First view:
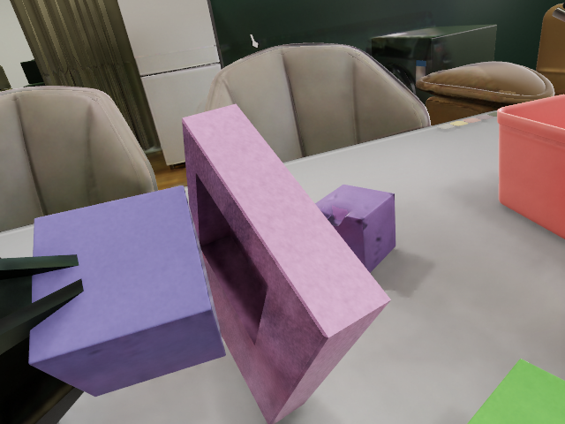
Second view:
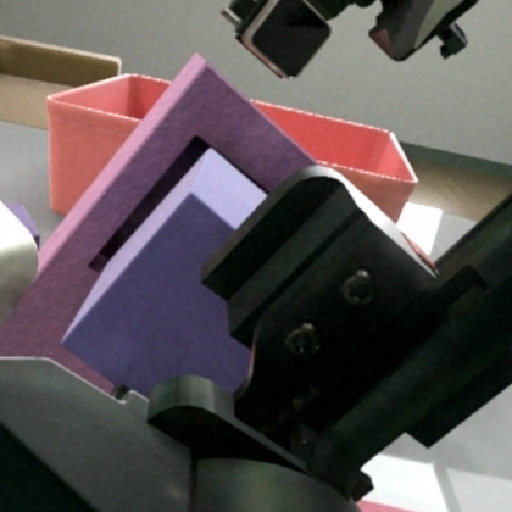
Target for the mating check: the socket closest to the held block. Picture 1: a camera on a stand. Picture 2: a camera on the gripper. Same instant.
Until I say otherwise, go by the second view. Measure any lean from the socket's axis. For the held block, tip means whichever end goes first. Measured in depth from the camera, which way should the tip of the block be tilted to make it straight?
Toward the camera
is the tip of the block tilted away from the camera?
yes
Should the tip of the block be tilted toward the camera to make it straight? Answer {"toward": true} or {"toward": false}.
{"toward": true}
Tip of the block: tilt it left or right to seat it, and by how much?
Left by 12°
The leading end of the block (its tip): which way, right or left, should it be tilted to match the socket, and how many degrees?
Left, 12°
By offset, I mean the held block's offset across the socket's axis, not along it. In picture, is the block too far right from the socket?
Yes
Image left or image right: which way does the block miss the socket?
Image right
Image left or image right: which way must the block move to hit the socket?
Image left
